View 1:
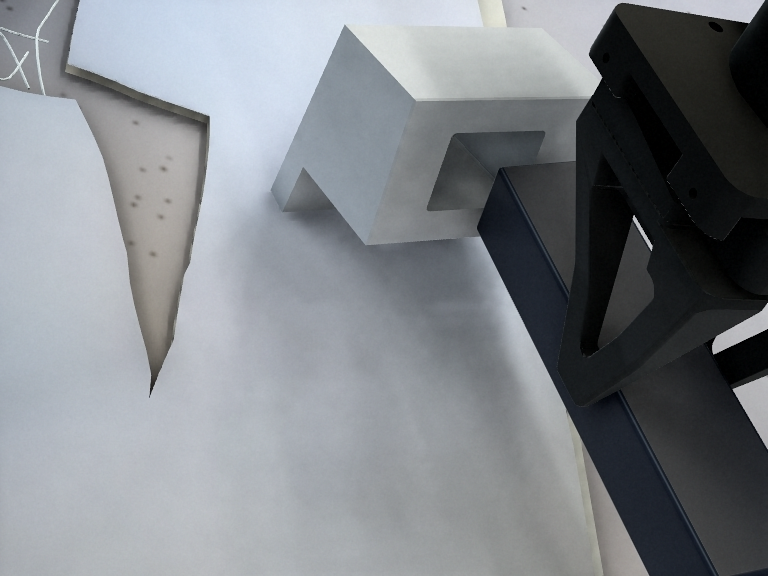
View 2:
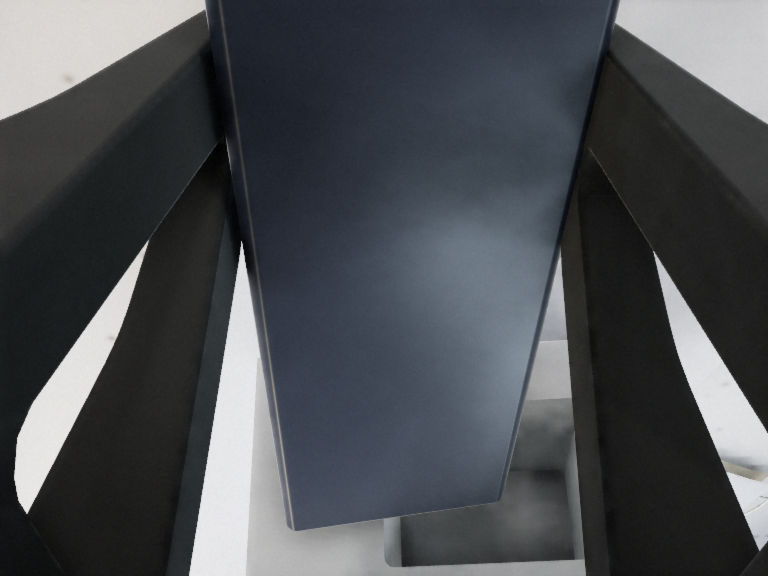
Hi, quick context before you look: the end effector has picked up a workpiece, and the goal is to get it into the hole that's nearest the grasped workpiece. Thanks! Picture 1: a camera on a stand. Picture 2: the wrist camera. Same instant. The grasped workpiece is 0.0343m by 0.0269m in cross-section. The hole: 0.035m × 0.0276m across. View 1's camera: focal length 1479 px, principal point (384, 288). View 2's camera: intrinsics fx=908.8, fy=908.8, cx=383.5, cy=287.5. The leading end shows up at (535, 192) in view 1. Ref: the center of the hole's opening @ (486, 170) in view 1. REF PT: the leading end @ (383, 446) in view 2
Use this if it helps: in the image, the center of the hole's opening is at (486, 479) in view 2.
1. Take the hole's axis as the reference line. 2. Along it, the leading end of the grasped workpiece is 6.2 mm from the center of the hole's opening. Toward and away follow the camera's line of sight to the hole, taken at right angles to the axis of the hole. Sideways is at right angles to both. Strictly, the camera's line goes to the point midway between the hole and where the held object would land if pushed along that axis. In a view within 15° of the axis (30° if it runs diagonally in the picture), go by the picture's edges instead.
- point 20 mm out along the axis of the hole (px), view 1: (521, 208)
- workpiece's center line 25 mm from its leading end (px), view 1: (568, 252)
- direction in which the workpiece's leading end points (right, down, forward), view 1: [-0.32, -0.74, 0.59]
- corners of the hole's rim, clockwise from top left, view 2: (381, 408), (581, 397), (603, 558), (384, 567)
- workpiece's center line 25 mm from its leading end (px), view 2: (385, 357)
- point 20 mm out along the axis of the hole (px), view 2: (487, 438)
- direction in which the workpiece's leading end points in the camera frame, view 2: [-0.01, 0.65, 0.76]
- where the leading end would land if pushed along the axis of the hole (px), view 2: (387, 458)
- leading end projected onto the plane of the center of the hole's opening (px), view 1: (525, 181)
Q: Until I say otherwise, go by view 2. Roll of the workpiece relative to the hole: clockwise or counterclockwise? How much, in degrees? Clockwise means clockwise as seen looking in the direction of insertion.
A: 9° counterclockwise
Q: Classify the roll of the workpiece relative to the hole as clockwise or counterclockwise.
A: counterclockwise
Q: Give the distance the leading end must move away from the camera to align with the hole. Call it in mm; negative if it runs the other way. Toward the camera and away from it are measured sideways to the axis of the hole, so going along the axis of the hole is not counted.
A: -6.0
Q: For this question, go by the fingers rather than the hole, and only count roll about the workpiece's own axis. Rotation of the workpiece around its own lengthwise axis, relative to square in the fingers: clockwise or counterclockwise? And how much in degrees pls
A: 11° counterclockwise
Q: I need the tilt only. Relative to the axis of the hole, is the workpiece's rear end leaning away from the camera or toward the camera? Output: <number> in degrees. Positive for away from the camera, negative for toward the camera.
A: 10
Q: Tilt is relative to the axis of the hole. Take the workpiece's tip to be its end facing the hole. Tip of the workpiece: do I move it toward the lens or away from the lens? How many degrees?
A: Away from the lens, 10°
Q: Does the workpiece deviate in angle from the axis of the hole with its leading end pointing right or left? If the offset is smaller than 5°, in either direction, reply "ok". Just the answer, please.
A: left
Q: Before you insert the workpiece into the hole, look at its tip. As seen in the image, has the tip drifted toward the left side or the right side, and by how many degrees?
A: The left side, 7 degrees
